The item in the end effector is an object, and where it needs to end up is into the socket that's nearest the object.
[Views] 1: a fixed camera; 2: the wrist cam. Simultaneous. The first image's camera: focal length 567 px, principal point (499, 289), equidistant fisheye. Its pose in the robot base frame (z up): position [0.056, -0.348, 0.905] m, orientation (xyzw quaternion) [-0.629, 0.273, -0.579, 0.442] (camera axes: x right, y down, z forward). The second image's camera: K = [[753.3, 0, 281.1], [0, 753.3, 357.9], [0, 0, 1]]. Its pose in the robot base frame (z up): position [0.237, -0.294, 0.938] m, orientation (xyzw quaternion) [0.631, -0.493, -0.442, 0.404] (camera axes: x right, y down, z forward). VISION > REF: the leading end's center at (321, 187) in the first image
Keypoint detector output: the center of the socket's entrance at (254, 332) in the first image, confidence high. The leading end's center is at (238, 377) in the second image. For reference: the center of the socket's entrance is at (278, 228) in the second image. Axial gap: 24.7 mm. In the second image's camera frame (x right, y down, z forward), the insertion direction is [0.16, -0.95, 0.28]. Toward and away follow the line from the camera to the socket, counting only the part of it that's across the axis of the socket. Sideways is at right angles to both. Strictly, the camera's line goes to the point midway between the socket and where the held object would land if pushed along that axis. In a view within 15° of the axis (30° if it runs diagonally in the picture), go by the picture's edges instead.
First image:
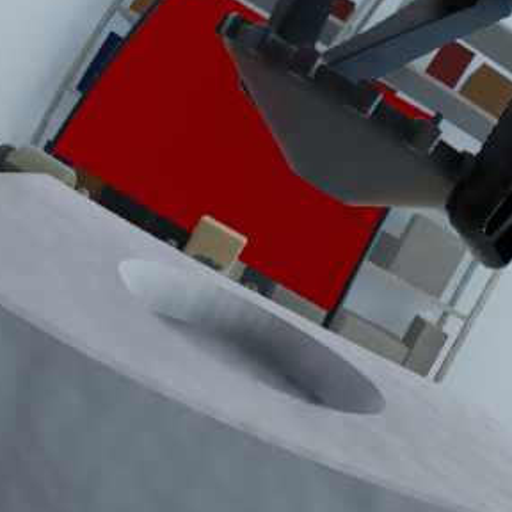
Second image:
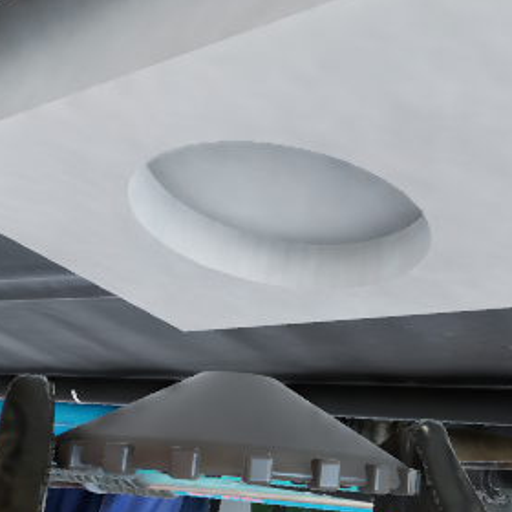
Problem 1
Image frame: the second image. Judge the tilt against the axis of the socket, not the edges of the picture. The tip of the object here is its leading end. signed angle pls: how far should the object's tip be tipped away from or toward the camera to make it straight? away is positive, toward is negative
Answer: +7°
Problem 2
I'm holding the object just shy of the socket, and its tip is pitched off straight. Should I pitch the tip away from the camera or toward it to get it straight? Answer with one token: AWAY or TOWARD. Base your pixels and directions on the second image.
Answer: AWAY
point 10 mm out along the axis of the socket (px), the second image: (267, 287)
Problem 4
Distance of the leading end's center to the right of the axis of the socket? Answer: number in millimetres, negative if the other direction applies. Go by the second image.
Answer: -2.0
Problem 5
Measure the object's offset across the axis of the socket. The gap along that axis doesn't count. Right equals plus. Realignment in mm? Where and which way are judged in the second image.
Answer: 2.0 mm
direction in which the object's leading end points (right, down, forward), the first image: [-0.54, 0.84, 0.08]
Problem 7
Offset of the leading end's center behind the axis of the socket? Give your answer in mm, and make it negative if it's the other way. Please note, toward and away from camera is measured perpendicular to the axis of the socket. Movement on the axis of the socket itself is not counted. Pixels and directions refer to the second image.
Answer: -0.1
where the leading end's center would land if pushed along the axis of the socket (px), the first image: (246, 325)
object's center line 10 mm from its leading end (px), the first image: (356, 132)
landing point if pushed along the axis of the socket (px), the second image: (265, 226)
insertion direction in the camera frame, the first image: [-0.49, 0.87, -0.06]
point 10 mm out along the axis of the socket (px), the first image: (284, 275)
